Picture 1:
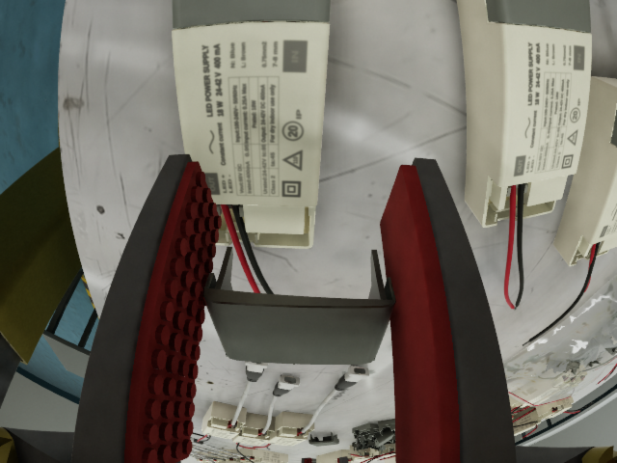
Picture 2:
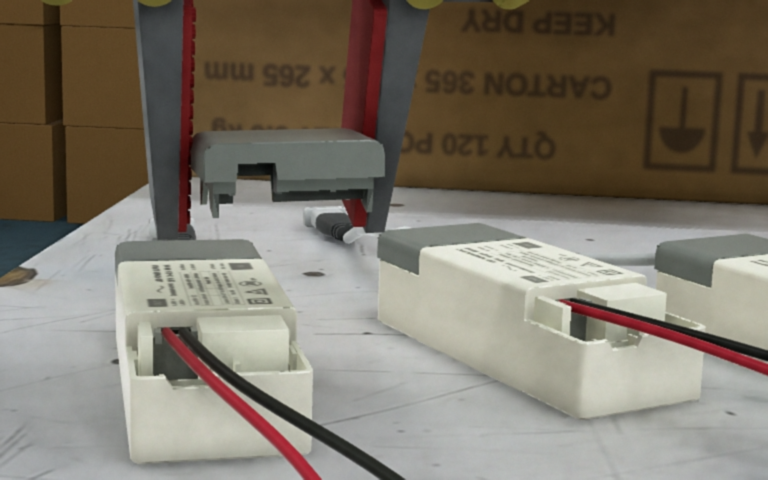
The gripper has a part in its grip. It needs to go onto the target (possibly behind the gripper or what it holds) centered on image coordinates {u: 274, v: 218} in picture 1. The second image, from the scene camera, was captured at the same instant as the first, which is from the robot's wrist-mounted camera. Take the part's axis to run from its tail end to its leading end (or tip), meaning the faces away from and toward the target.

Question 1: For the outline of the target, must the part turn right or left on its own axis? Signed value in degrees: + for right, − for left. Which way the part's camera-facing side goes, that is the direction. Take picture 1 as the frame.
1.2
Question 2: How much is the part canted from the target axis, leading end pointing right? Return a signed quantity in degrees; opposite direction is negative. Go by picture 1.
1.2
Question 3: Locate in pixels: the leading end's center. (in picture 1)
(301, 280)
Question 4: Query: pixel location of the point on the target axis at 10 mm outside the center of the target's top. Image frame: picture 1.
(271, 238)
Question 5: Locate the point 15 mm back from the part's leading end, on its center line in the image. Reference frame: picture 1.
(299, 328)
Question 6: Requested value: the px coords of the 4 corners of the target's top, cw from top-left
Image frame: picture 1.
(242, 201), (305, 202), (304, 234), (246, 233)
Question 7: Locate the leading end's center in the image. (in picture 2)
(284, 210)
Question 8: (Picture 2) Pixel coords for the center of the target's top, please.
(242, 323)
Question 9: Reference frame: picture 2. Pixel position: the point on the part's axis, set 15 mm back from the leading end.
(284, 144)
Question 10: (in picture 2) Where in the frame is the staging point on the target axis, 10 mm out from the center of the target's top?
(243, 280)
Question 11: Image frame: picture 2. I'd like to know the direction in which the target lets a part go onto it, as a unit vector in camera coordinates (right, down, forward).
[-0.03, 0.98, 0.20]
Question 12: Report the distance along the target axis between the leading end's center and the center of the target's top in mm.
26.3 mm
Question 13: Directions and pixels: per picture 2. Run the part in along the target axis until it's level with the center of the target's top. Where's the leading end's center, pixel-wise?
(283, 321)
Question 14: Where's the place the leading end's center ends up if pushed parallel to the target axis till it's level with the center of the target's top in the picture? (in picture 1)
(303, 219)
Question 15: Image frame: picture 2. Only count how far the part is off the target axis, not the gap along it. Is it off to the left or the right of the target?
right
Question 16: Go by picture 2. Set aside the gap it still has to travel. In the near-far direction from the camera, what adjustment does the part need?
Move it nearer the camera.
